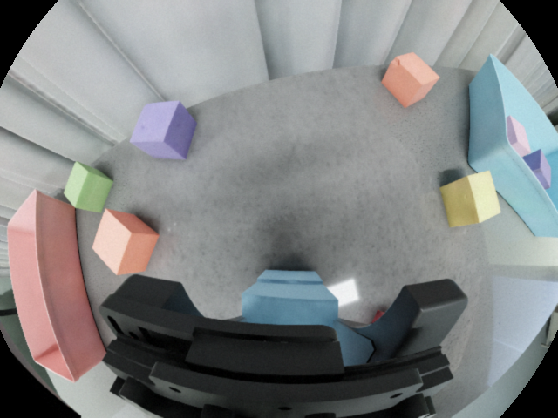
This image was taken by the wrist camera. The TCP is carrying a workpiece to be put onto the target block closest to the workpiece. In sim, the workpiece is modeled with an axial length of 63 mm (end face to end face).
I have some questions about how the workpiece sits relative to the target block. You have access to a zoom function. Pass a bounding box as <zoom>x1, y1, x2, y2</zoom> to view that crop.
<zoom>210, 240, 340, 370</zoom>
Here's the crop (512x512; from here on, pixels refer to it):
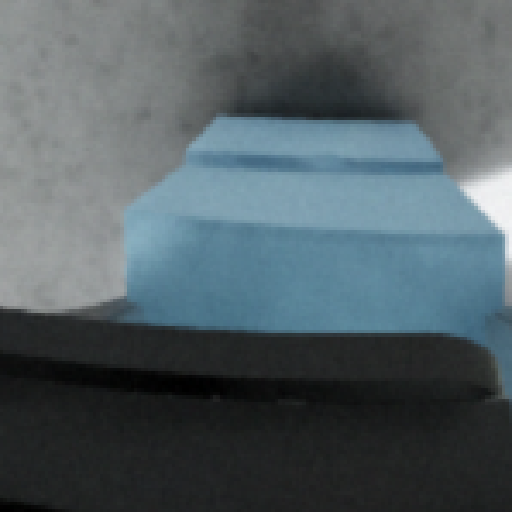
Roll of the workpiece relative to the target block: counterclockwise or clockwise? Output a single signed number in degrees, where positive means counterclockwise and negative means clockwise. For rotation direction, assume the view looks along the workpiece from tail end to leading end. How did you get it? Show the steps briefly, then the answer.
Across its leading end, its midline runs from (177, 288) to (442, 295)
Matched to the target block, that would run from (177, 287) to (442, 295)
So it's rolled about 0°
So: 0
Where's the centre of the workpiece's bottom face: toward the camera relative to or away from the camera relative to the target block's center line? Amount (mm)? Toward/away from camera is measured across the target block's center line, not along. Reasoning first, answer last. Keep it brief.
Leading end at (310, 295), target block at (310, 287)
Gap along the axis ≈ 2.9 mm
Pushed straight on, it lands at (310, 290)
Its miss has a component of 3.7 px away from the camera
Scale that way ≈ 3.92 px/mm
Offset = 3.7 / 3.92 = 0.9 mm
So: 0.9 mm away
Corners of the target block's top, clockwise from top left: (184, 148), (445, 155), (428, 406), (181, 398)
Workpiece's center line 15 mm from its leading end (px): (309, 314)
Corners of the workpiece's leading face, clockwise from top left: (181, 165), (448, 171), (435, 409), (176, 401)
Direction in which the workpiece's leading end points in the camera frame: [0.06, 0.22, 0.97]
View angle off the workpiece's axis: 16°
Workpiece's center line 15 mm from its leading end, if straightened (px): (308, 318)
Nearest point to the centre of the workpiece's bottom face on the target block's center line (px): (309, 291)
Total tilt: 4°
